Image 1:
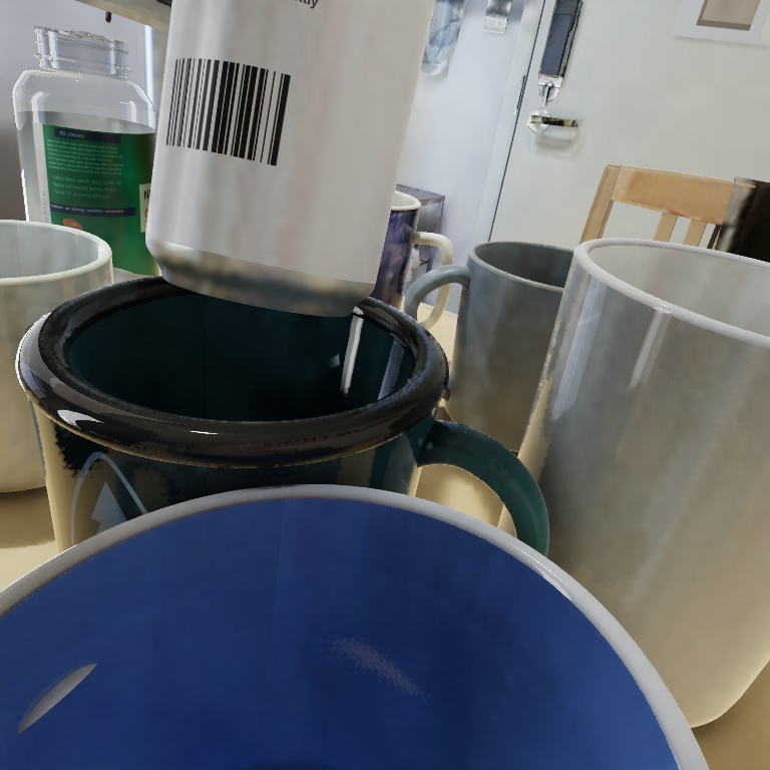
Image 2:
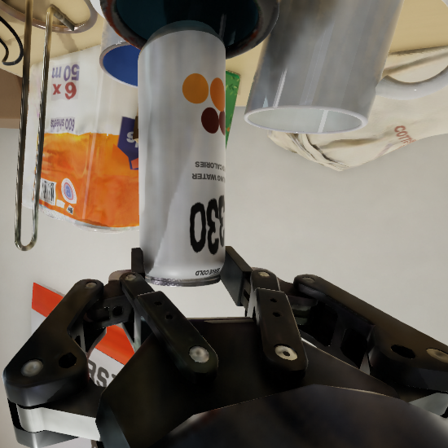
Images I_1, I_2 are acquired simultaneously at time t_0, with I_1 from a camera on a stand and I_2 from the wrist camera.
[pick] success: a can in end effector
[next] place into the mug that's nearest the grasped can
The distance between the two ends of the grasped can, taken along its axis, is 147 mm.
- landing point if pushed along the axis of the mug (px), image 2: x=183, y=28
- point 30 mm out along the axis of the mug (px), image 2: x=174, y=78
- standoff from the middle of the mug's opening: 1.10 cm
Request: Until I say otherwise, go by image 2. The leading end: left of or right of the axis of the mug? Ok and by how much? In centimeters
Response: 0.06 cm right
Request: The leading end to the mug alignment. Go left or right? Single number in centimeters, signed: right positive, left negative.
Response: -0.06
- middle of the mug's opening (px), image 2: x=183, y=24
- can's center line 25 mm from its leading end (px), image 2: x=181, y=87
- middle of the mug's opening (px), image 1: x=250, y=331
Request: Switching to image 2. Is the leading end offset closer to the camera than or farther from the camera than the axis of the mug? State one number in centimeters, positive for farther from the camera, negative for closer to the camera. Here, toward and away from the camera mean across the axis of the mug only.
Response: +0.37
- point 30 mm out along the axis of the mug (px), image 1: x=257, y=213
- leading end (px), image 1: x=260, y=295
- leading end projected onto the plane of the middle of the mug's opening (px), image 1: x=257, y=337
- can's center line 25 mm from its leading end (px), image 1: x=278, y=191
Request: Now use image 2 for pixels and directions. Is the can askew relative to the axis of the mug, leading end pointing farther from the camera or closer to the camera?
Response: farther
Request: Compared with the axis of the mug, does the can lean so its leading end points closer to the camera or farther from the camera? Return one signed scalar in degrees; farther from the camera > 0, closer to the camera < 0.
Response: +11.1
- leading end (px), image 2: x=180, y=47
